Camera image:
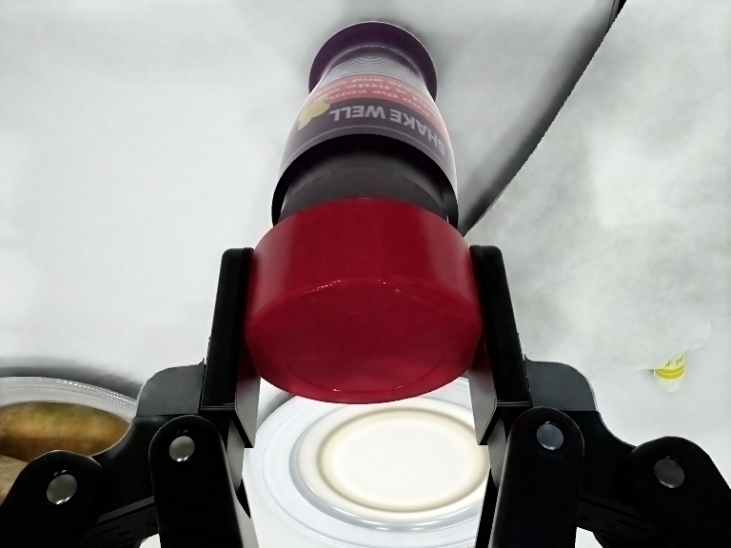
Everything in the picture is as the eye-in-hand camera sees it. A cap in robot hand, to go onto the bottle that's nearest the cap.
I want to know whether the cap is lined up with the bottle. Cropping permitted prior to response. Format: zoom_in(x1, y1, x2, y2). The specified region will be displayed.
zoom_in(200, 60, 590, 450)
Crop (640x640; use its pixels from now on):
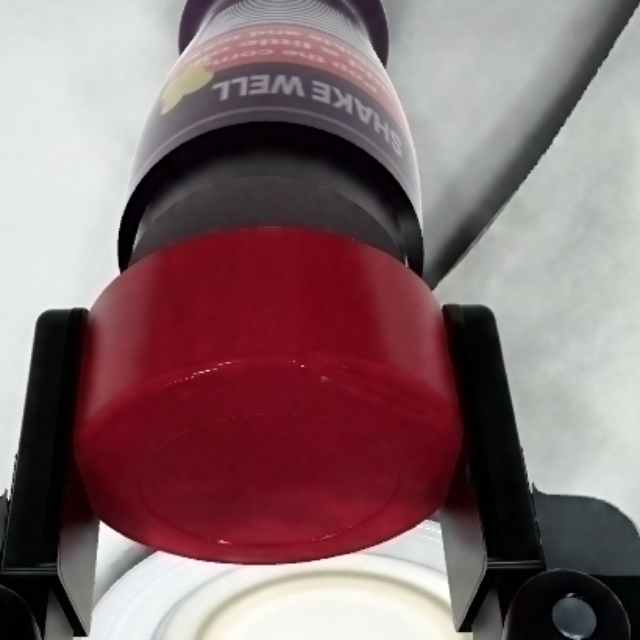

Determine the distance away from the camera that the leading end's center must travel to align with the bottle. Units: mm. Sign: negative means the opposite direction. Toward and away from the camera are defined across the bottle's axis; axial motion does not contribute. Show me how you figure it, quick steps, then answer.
Leading end at [264, 353], bottle at [267, 306]
Gap along the axis ≈ 11.0 mm
Pushed straight on, it lands at [267, 307]
Its miss has a component of 1.4 px away from the camera
Scale that way ≈ 5.61 px/mm
Offset = 1.4 / 5.61 = 0.2 mm
So: -0.2

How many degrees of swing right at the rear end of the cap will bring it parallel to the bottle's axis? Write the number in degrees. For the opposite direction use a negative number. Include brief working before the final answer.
Leading end at [264, 353]
20 mm back along its center line: [269, 479]
If it were straight, that would be at [258, 453]
The difference has a component of 12.7 px right
At about 8.11 px/mm, that's 12.7 / 8.11 = 1.6 mm
Its rear end leans asin(1.6 / 20) = 5° that way, so its leading end points left
So: -5

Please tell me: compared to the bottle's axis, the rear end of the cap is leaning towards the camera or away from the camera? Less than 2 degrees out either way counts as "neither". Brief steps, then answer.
If it were straight, the cap would be seen about 38° from end-on
It's seen about 52° from end-on
Its rear end leans 52 - 38 = 14° away from the camera, so its leading end points towards the camera
So: away
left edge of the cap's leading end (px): [83, 353]
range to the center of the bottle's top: 14.3 cm
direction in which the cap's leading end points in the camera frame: [-0.03, -0.79, 0.61]
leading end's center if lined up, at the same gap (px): [264, 351]
